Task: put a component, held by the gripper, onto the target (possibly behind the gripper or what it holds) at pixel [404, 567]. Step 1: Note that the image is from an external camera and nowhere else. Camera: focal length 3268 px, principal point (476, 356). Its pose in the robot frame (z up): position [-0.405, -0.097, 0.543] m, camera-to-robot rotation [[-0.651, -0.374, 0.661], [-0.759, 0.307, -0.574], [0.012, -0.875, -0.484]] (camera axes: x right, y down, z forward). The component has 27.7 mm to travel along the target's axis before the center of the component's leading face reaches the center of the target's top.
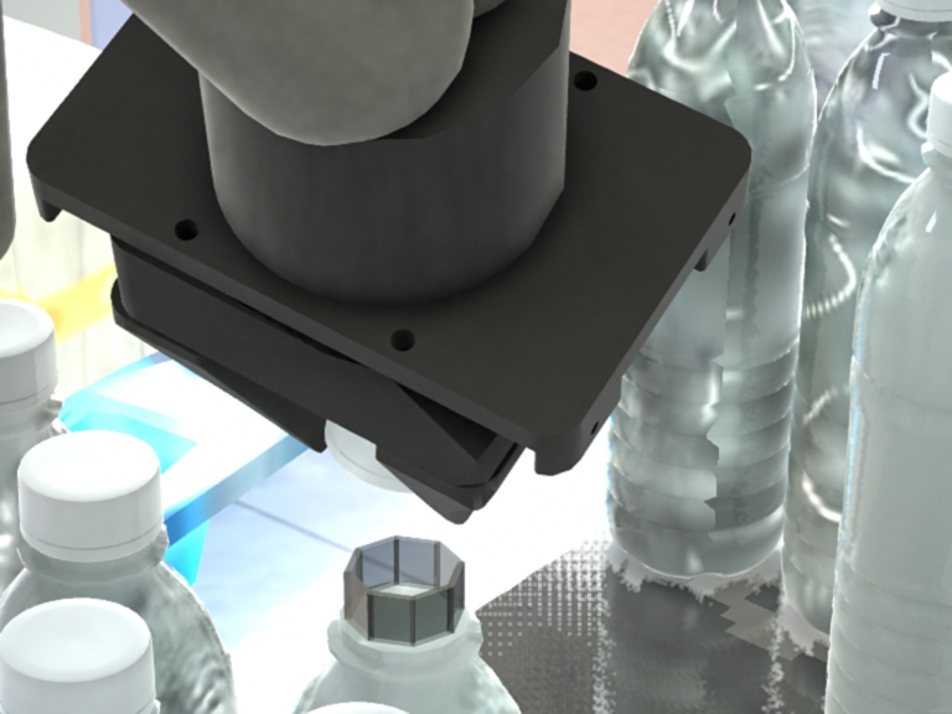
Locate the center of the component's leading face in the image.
(400, 444)

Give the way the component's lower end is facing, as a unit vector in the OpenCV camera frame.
[-0.18, 0.78, 0.60]

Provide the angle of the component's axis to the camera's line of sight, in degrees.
51

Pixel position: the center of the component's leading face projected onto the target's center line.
(404, 440)

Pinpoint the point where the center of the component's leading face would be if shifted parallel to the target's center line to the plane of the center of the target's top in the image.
(400, 571)

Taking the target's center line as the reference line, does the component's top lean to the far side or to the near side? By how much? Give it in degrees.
9° to the near side

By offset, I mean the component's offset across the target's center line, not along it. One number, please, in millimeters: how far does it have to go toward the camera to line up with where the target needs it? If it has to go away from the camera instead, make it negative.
-1.4 mm

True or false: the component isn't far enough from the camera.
True

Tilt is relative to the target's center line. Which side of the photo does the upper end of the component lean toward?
The right.

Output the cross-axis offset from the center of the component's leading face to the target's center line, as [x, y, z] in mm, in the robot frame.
[0.6, -1.6, 0.0]

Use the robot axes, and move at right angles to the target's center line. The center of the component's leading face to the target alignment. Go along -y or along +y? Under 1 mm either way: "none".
-y

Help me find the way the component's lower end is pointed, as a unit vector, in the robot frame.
[0.23, 0.03, -0.97]
